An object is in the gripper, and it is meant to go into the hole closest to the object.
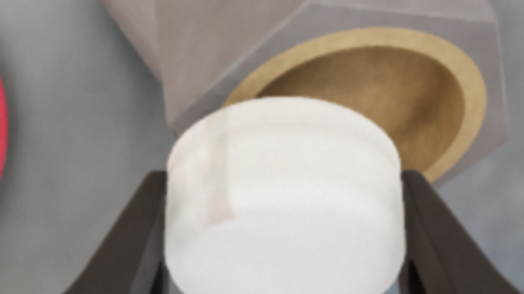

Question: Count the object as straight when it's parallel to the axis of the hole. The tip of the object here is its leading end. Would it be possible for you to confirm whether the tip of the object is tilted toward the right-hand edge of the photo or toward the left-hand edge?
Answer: It is tilted toward the right-hand edge.

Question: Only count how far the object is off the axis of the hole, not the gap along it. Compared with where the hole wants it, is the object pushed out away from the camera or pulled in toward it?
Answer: Pulled in

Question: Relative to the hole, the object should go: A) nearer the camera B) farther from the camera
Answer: B

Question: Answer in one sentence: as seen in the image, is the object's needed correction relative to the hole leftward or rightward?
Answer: Its needed correction is rightward.
